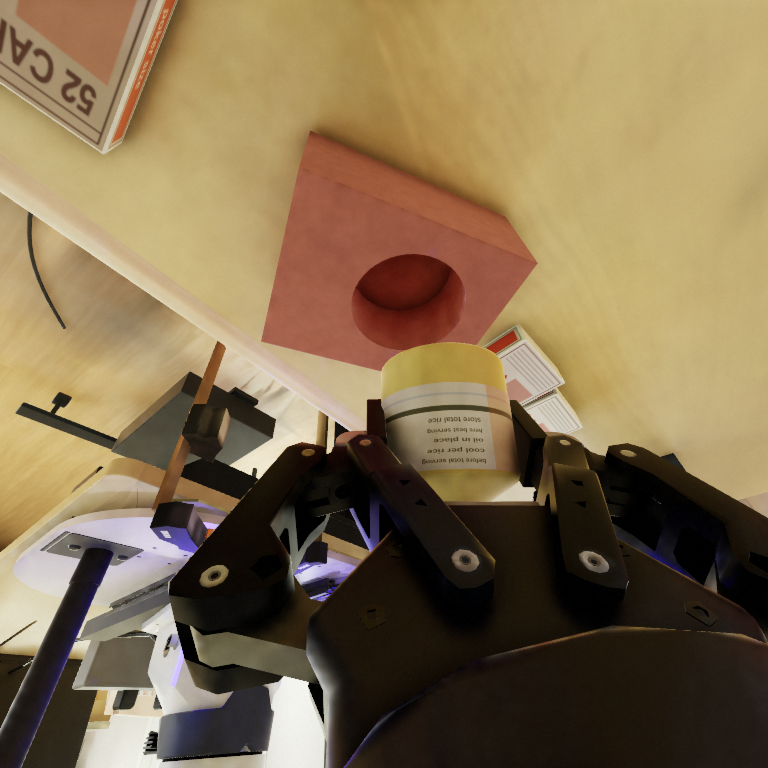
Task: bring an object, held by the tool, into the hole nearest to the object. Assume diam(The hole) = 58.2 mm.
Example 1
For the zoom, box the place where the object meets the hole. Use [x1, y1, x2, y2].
[220, 180, 660, 620]
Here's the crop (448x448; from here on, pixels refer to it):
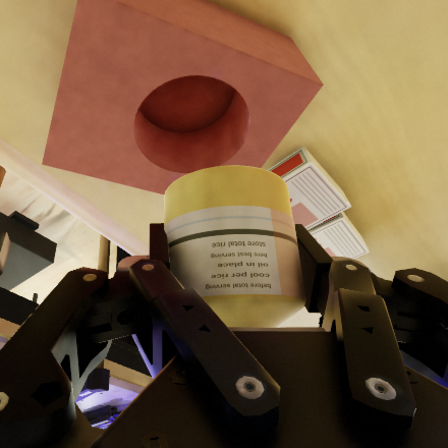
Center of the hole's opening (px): [192, 129]
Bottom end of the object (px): [224, 191]
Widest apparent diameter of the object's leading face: 118 px
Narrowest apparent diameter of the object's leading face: 50 px
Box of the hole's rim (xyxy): [133, 75, 250, 173]
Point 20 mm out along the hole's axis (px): [196, 154]
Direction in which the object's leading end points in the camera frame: [-0.01, -0.92, 0.39]

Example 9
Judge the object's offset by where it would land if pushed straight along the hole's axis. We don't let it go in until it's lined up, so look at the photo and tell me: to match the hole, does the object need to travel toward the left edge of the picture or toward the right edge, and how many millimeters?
Toward the left edge, 9 mm

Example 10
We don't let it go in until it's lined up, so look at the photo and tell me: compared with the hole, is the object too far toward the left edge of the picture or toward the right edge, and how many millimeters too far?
Toward the right edge, 9 mm

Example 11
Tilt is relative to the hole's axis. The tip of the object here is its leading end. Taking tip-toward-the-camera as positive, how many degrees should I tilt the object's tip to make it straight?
-20 degrees

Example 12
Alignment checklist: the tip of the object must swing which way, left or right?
left

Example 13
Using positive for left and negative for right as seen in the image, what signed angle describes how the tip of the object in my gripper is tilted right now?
-7°

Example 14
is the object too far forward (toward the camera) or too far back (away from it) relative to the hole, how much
too far back, 11 mm

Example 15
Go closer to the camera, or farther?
Closer.
